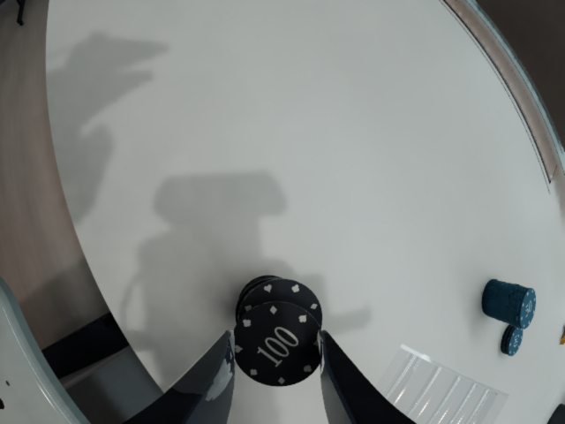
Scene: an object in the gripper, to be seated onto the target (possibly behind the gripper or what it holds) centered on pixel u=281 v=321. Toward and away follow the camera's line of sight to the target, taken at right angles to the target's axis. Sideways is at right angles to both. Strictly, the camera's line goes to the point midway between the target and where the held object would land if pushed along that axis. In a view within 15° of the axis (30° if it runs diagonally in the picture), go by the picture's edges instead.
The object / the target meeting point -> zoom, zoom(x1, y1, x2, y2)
zoom(180, 220, 370, 410)
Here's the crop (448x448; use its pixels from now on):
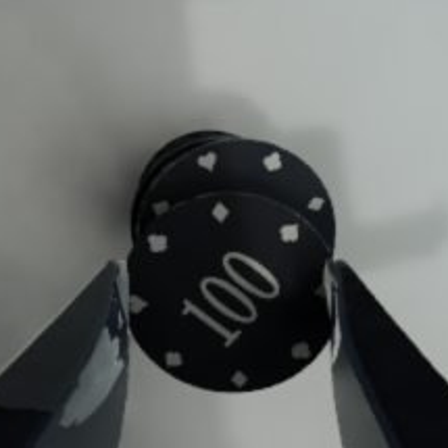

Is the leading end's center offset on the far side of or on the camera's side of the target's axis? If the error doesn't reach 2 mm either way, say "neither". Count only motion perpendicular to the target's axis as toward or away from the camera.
Far side

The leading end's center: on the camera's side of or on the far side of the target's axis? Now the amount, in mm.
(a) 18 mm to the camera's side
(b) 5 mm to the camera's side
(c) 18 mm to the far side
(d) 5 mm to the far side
d

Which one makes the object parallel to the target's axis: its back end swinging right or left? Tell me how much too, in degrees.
Right, 11°

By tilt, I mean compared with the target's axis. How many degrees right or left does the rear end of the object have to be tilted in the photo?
11° right.

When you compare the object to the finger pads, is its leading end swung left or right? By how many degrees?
Hard to tell from this view: somewhere between 16° left and 13° right. A closer look or another angle would help.

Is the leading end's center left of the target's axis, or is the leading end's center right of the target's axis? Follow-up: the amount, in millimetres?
Left, 7 mm

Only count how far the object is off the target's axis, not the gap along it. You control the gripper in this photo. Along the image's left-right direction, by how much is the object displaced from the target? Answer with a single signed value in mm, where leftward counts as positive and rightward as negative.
+7 mm

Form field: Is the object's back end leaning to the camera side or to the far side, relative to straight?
The back end leans 8° to the camera side.

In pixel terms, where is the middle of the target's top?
(240, 238)

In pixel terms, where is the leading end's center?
(230, 294)

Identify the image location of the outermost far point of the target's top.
(288, 313)

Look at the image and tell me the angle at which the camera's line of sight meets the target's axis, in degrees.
20°

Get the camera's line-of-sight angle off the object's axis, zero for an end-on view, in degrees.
20°

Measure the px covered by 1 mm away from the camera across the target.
4.9

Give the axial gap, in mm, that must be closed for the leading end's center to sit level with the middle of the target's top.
8 mm

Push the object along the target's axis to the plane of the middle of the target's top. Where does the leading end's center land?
(222, 279)
